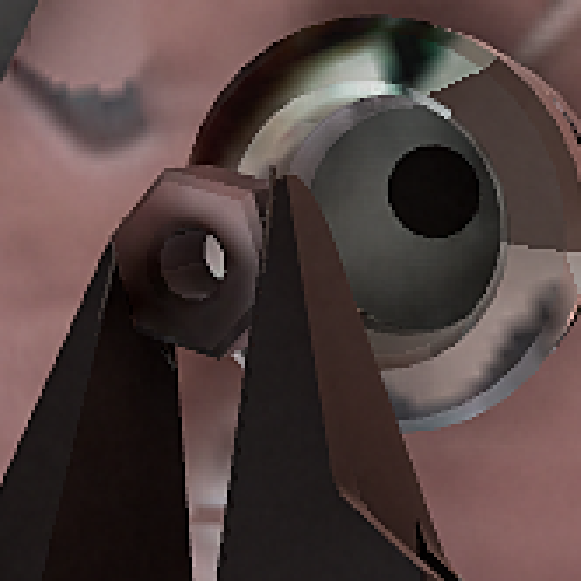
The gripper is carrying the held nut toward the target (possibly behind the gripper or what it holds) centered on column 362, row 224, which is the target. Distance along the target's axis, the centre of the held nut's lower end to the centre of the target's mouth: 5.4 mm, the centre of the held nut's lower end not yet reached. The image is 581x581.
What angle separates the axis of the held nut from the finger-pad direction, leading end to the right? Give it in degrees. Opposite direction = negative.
0.2
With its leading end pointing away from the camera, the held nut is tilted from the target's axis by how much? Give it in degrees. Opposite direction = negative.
0.4
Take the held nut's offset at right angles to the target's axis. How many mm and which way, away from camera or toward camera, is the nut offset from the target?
9.9 mm away from the camera.
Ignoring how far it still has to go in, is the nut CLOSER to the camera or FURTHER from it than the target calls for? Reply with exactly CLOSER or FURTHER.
FURTHER
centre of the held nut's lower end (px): (238, 250)
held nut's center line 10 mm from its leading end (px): (187, 263)
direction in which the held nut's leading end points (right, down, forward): [0.44, 0.02, 0.90]
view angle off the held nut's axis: 25.3°
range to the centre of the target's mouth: 9.4 cm
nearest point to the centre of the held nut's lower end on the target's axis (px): (342, 230)
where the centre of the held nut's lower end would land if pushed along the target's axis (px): (262, 243)
